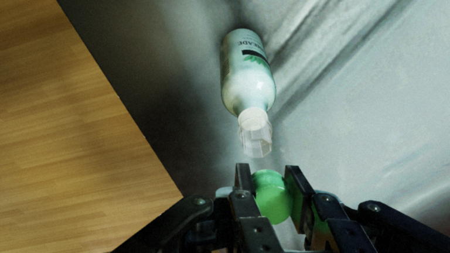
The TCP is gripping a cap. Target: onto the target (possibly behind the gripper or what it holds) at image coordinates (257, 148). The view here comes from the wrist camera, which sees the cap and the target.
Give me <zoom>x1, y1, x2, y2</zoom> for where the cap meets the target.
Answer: <zoom>190, 123, 320, 253</zoom>
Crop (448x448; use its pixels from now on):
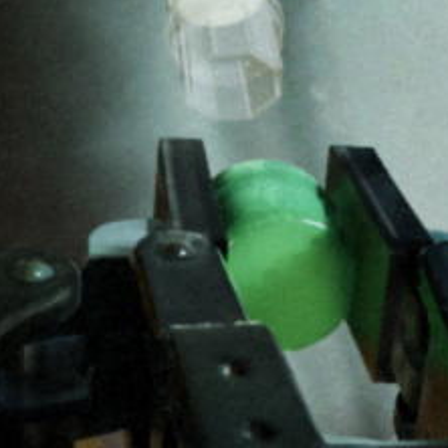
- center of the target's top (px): (233,86)
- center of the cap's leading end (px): (259,225)
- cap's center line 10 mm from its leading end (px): (270,255)
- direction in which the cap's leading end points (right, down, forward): [-0.04, -0.27, 0.96]
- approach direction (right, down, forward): [-0.03, -0.64, 0.77]
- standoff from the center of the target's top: 34.3 mm
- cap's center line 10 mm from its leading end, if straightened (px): (267,275)
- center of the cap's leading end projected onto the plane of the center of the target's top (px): (236,86)
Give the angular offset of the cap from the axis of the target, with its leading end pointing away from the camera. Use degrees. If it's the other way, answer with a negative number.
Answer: 23.8
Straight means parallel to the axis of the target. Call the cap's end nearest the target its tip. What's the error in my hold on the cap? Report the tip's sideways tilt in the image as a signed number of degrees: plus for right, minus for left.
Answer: -5.2°
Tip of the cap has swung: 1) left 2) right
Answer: 1
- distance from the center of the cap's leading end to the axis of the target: 0.6 mm
